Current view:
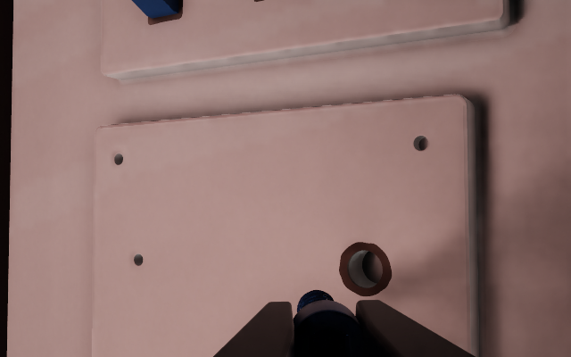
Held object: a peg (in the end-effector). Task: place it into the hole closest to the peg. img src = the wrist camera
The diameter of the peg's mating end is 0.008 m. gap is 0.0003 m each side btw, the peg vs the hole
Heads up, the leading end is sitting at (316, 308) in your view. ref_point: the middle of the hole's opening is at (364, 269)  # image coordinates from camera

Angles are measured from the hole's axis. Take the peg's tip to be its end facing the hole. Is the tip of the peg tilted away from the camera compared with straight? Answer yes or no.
yes
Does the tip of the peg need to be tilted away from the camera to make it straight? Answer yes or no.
no
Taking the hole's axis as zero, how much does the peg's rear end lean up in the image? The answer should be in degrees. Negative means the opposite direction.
-12.5
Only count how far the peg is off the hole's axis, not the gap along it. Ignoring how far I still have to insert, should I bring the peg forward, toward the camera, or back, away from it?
I should bring it forward.
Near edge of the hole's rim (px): (381, 264)
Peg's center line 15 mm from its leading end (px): (322, 327)
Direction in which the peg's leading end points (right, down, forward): [-0.02, -0.02, 1.00]
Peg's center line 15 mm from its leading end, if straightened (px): (281, 320)
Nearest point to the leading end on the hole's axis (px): (329, 277)
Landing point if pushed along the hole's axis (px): (352, 296)
